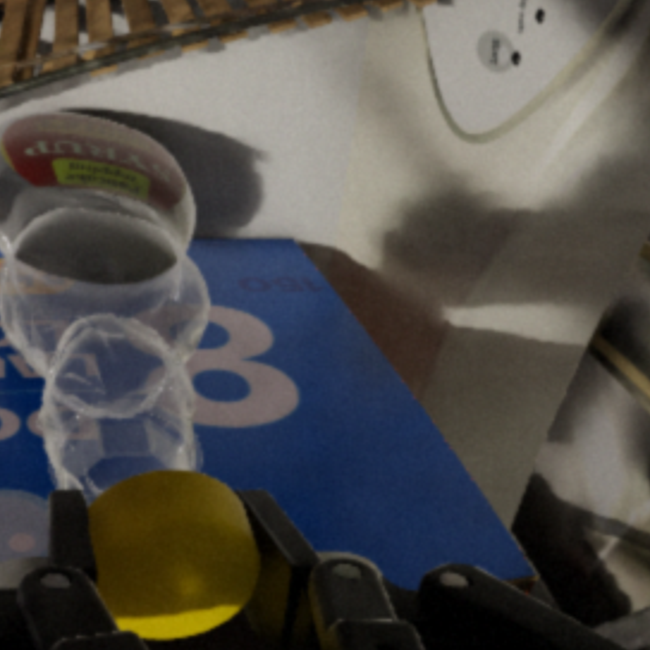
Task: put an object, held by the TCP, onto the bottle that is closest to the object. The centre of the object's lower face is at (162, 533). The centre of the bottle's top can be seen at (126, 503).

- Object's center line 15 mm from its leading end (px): (174, 586)
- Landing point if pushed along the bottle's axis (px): (156, 498)
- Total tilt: 1°
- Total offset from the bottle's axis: 6.5 mm
